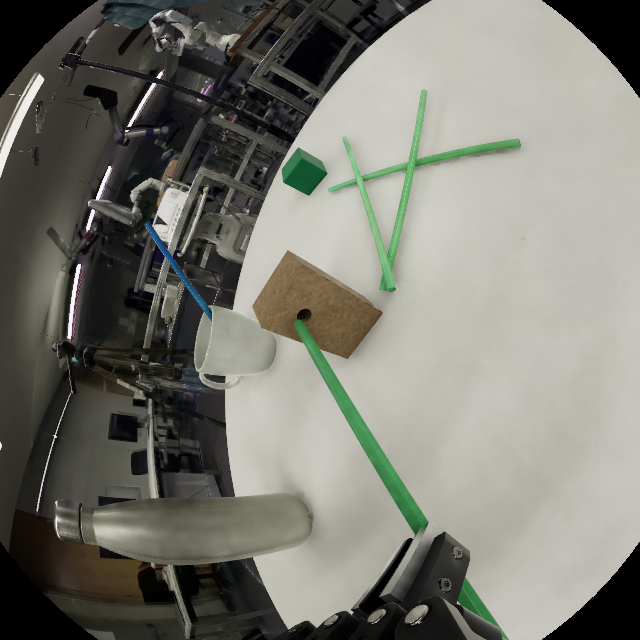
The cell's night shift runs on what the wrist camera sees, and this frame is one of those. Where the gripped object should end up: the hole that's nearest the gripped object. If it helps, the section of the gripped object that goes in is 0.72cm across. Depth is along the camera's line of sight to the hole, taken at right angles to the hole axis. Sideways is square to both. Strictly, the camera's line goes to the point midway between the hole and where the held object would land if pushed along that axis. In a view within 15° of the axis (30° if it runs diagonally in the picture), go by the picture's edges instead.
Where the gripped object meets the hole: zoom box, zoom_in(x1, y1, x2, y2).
zoom_in(240, 280, 340, 380)
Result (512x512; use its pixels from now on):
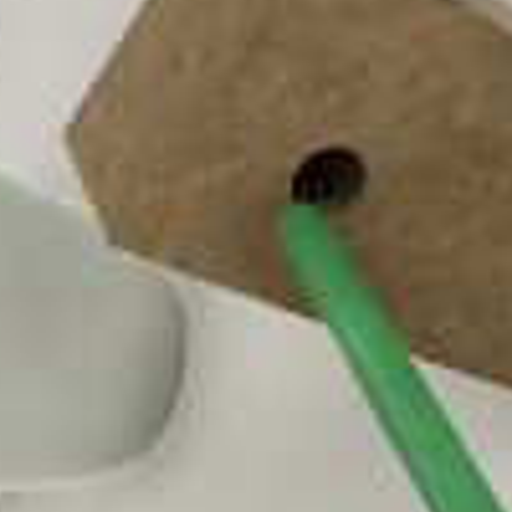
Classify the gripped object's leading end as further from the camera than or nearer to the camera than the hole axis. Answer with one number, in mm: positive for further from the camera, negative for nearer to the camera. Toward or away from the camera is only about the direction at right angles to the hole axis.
2.7
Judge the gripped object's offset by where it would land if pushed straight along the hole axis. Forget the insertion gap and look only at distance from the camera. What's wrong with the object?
Too far from the camera.
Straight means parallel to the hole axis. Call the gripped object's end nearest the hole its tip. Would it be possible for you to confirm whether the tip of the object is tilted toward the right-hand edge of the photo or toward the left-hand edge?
It is tilted toward the right-hand edge.
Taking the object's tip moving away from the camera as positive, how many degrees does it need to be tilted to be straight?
-2.4°
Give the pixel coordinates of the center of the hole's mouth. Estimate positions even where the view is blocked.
(329, 181)
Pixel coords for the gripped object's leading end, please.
(300, 224)
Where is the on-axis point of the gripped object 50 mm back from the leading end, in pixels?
(435, 457)
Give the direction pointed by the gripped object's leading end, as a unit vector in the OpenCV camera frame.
[-0.37, -0.52, 0.78]
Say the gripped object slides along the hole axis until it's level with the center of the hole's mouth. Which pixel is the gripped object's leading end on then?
(298, 221)
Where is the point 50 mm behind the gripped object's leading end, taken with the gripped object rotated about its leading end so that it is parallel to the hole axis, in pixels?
(456, 457)
